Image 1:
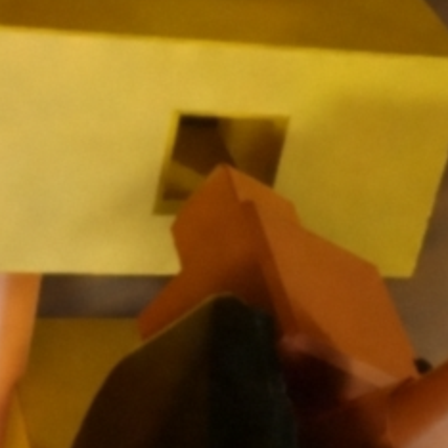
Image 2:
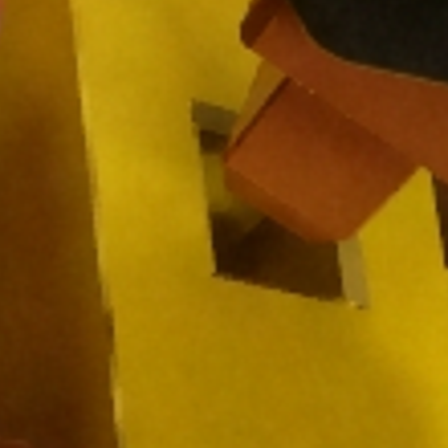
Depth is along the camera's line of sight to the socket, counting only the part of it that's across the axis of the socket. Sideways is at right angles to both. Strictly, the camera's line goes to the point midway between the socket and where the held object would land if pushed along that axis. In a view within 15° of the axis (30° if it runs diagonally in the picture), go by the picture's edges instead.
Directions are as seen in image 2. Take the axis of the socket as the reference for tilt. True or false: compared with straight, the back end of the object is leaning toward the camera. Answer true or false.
true
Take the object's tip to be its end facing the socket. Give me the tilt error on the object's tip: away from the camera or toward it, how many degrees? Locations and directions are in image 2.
Away from the camera, 2°
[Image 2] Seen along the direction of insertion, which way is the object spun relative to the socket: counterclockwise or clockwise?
It's spun clockwise.
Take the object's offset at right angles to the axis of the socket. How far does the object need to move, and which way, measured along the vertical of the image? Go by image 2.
1.1 mm toward the bottom
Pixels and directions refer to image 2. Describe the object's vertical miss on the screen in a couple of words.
Too far up
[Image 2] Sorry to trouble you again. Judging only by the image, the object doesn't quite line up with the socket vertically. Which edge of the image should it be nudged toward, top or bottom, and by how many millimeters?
Bottom, 1.1 mm
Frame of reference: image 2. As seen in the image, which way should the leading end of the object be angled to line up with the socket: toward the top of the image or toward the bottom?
top
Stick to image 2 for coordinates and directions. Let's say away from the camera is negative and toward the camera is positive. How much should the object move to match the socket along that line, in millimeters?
-1.3 mm
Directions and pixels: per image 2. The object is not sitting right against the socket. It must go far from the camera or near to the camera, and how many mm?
Far from the camera, by 1.3 mm.
